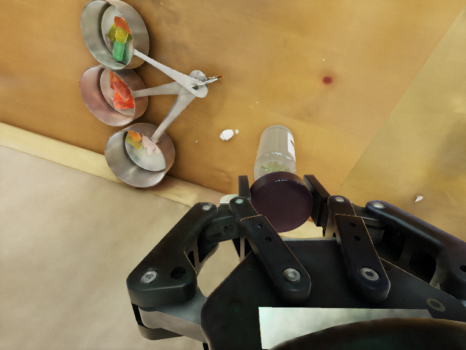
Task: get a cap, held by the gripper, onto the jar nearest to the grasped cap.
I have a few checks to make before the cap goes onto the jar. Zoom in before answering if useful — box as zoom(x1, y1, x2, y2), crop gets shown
zoom(200, 100, 380, 280)
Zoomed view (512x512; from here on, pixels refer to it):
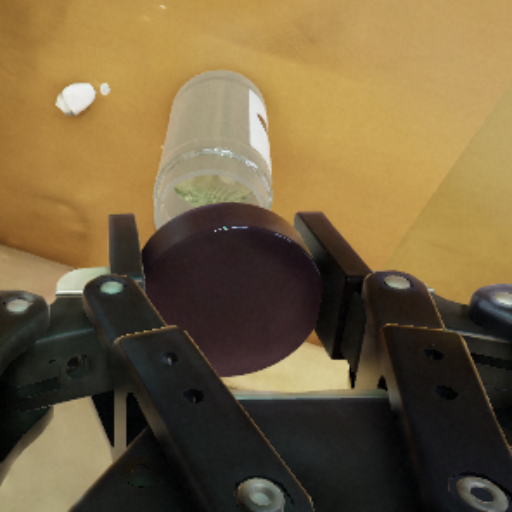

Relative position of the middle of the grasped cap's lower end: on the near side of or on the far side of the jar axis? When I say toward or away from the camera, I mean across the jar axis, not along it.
Near side

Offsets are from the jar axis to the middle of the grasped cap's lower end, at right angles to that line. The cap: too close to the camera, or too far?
Too close

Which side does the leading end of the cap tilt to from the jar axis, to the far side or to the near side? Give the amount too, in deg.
Far side, 5°

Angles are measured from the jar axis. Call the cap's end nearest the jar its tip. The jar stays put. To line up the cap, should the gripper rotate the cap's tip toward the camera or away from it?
Rotate the tip 5° toward the camera.

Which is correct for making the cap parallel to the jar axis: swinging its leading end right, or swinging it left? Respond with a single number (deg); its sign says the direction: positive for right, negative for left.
11

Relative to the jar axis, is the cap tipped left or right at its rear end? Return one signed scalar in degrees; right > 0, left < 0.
11

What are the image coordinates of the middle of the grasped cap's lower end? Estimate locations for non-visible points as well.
[220, 279]

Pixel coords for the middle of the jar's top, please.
[210, 218]

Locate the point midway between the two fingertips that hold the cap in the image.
[211, 243]

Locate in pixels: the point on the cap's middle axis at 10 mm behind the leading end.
[228, 303]

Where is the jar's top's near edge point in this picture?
[212, 168]

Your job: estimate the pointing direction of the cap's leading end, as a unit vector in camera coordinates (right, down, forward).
[0.01, -0.48, 0.88]

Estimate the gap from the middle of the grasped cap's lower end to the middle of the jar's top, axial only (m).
0.0541 m

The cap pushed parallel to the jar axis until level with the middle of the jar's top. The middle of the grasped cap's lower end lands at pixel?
[225, 172]
